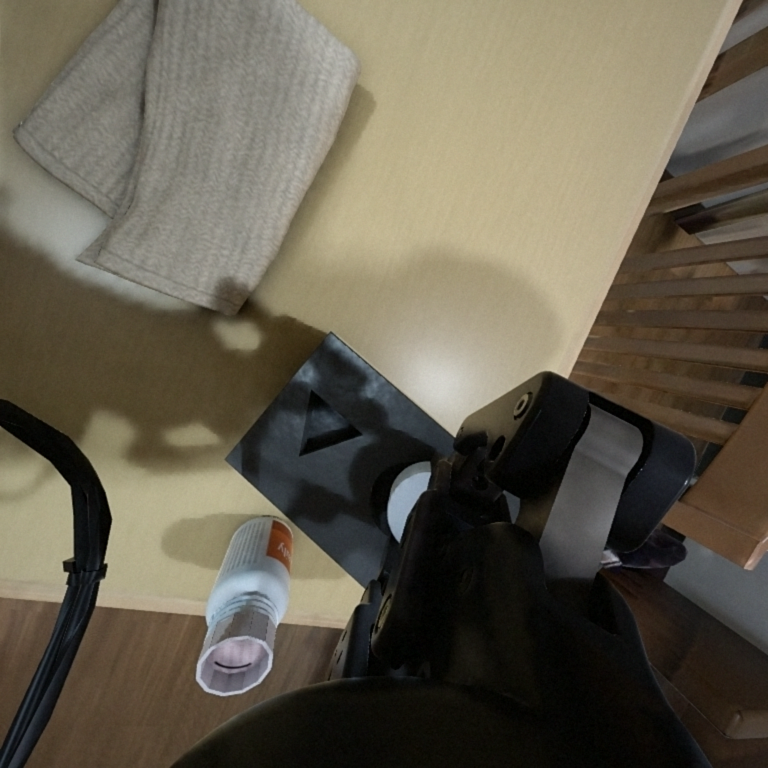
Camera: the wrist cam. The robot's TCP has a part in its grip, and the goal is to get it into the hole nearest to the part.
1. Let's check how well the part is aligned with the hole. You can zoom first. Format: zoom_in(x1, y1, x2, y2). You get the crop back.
zoom_in(310, 410, 550, 650)
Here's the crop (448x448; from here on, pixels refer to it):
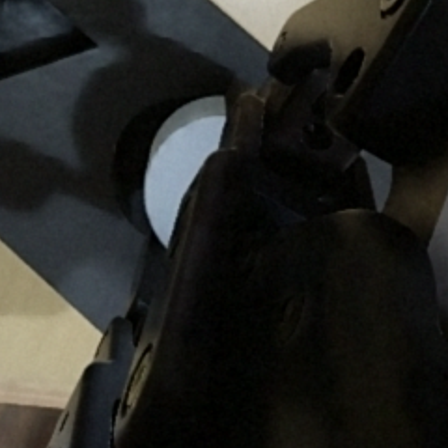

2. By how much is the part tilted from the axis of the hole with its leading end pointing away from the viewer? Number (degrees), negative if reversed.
-0.4

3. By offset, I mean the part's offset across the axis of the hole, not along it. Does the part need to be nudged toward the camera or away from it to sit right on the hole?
Away from it

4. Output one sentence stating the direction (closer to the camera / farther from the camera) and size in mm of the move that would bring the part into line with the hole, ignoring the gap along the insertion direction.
Move it 3.4 mm farther from the camera.
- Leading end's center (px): (223, 169)
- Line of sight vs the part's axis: 23.3°
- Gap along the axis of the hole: 6.7 mm
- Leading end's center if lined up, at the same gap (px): (187, 183)
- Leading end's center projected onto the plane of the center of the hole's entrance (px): (221, 160)
